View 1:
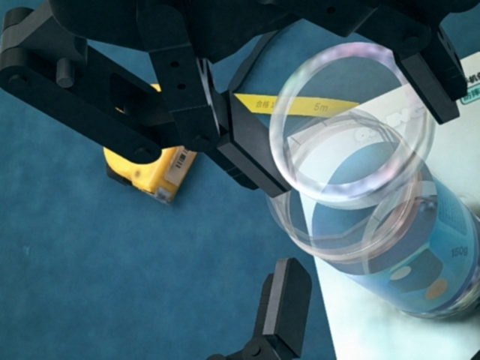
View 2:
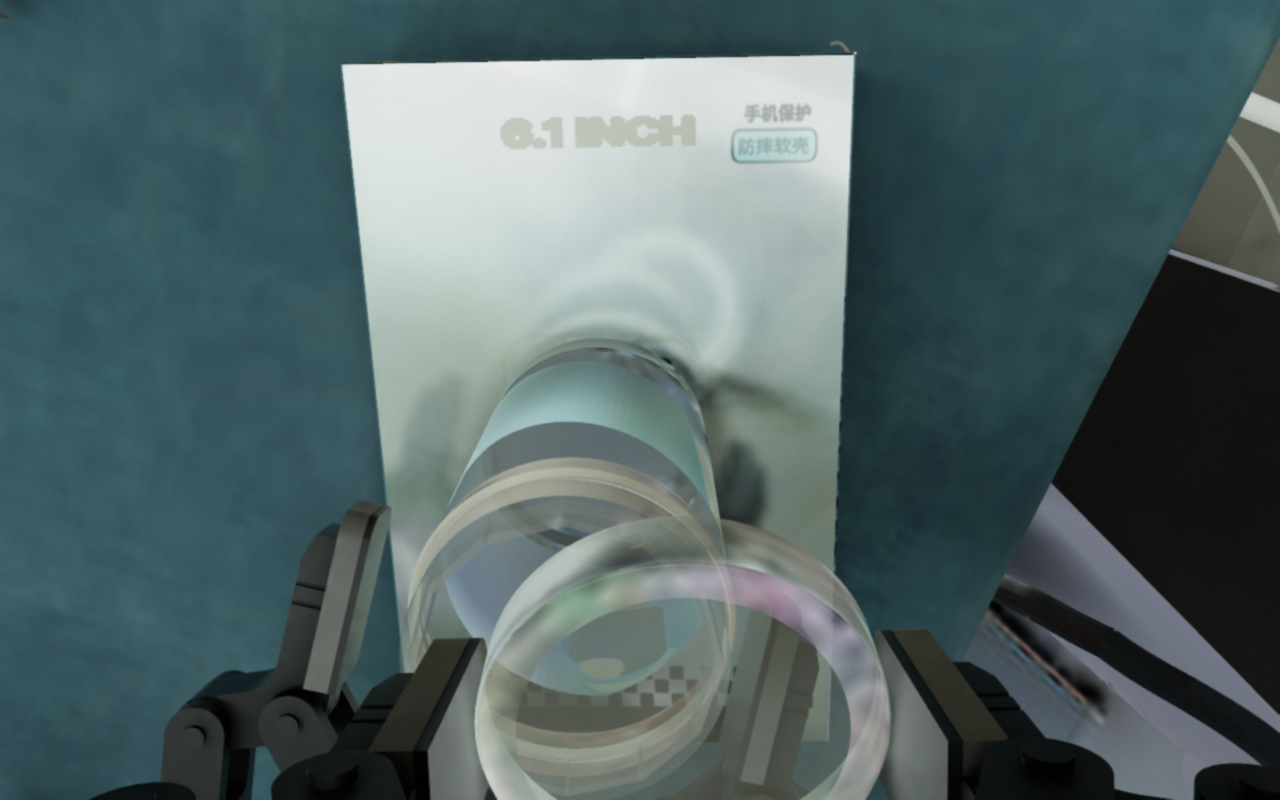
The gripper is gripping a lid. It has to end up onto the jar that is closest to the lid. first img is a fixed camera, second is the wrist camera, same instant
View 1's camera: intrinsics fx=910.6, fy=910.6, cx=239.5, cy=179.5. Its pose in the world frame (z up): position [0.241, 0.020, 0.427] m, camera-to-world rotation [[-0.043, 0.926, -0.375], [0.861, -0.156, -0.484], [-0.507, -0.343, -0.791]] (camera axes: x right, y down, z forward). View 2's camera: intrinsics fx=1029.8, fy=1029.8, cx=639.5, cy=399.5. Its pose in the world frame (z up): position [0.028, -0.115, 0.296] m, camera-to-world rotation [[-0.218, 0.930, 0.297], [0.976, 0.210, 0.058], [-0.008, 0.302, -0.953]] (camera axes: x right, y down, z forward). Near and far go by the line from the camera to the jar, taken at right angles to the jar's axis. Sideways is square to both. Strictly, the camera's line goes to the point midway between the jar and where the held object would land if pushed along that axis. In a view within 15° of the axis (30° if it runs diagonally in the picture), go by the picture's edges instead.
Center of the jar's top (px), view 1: [328, 173]
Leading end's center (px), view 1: [355, 129]
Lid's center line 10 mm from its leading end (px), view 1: [344, 120]
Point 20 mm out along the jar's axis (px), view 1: [303, 152]
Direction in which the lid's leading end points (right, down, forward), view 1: [0.48, 0.26, 0.84]
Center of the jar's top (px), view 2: [564, 660]
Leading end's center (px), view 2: [680, 686]
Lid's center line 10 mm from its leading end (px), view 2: [683, 735]
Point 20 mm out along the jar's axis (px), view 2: [553, 739]
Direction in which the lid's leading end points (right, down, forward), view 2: [0.00, -0.39, 0.92]
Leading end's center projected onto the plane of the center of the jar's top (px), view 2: [678, 637]
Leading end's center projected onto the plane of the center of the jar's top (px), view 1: [371, 144]
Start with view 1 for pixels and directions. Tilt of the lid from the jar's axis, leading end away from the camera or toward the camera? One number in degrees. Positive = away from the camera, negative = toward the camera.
5
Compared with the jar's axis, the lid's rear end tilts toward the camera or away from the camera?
Toward
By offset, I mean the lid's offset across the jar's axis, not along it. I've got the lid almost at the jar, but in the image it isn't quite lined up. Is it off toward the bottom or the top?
top
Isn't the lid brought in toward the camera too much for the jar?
Yes
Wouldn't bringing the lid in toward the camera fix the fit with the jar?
No
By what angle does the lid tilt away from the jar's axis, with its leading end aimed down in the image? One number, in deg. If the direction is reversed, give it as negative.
-2
